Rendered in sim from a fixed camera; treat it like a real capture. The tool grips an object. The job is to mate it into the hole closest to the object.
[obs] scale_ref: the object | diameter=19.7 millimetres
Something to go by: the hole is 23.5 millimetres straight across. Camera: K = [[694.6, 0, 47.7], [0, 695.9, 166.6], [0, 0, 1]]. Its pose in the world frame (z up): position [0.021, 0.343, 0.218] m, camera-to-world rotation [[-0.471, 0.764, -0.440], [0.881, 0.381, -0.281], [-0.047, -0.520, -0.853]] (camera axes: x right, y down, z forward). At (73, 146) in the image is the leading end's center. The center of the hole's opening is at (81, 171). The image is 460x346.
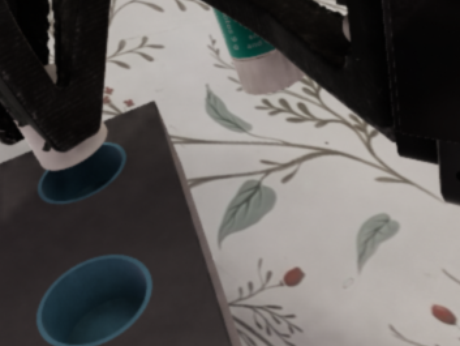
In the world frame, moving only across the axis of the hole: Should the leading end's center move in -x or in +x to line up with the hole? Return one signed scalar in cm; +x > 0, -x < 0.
0.18
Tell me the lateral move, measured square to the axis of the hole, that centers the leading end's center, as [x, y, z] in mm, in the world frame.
[1.8, -0.1, 0.3]
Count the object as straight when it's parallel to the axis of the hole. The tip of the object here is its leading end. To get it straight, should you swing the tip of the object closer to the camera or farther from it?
farther
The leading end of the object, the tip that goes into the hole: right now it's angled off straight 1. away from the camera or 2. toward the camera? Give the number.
2
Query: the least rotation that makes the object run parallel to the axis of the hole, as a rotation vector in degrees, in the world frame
[-4, 0, -1]
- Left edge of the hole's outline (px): (42, 192)
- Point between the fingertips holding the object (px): (49, 131)
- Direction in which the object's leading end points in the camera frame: [0.47, 0.77, 0.44]
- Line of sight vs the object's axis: 64°
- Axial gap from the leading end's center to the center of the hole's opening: 0.71 cm
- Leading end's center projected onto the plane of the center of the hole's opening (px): (84, 167)
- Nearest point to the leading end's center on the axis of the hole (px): (70, 150)
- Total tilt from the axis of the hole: 4°
